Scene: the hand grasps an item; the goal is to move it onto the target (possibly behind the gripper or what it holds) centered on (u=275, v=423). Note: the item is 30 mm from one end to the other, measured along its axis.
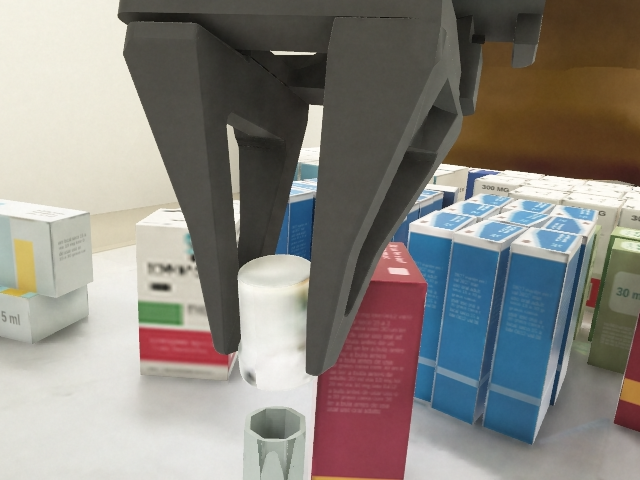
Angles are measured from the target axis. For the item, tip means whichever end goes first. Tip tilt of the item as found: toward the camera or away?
As found, the tip is tilted 10° away from the camera.
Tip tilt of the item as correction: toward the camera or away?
As correction, the tip should be tilted 10° toward the camera.
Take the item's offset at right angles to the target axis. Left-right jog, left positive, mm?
1.1 mm
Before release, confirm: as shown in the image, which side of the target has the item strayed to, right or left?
Right
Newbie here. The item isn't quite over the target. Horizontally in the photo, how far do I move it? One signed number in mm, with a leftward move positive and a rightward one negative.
+1.1 mm
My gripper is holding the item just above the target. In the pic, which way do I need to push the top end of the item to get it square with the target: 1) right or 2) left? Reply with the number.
1
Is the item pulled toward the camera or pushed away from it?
pushed
